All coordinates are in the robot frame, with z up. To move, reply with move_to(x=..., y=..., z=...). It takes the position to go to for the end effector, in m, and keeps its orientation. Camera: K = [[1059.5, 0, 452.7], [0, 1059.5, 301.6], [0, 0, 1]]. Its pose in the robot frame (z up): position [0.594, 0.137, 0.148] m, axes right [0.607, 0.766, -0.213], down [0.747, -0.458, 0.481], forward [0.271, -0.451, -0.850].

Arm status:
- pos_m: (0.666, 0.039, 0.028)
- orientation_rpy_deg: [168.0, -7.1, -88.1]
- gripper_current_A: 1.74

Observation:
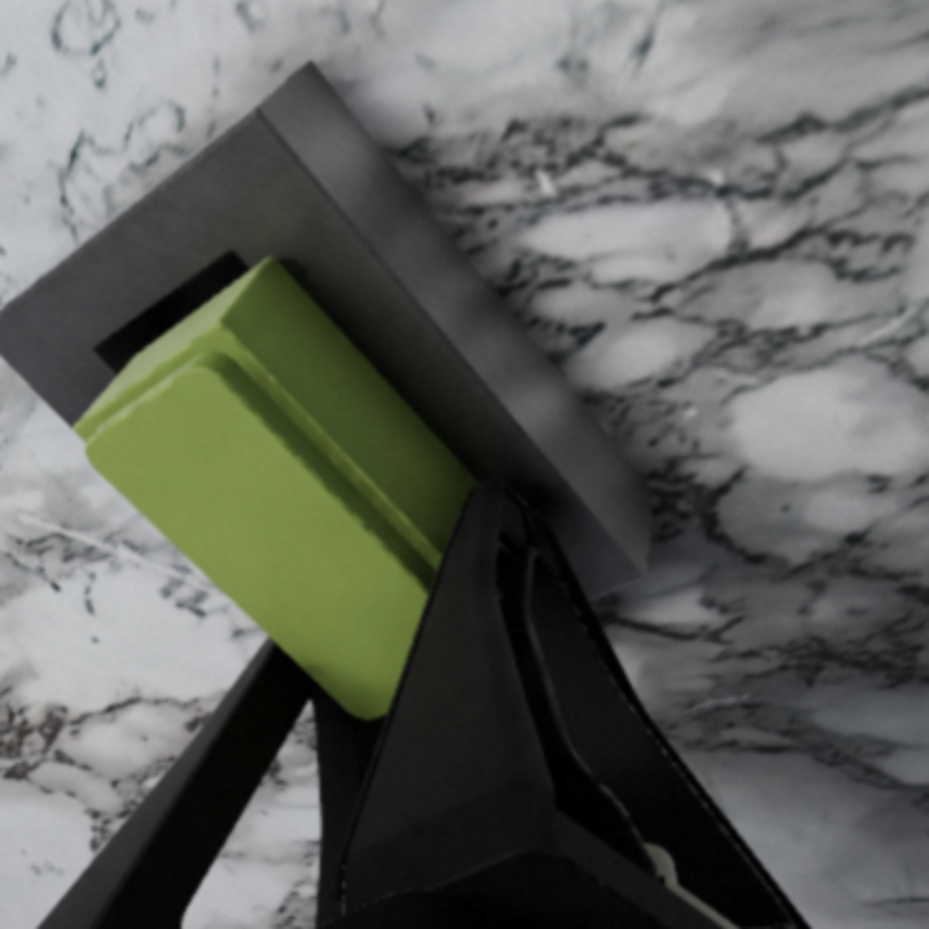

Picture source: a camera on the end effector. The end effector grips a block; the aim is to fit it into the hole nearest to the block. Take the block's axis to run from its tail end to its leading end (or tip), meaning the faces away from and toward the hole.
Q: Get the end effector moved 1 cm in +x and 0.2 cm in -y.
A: move_to(x=0.676, y=0.037, z=0.028)

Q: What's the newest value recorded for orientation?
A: [168.0, -7.1, -88.1]

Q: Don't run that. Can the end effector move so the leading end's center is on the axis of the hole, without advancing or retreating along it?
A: move_to(x=0.662, y=0.032, z=0.028)
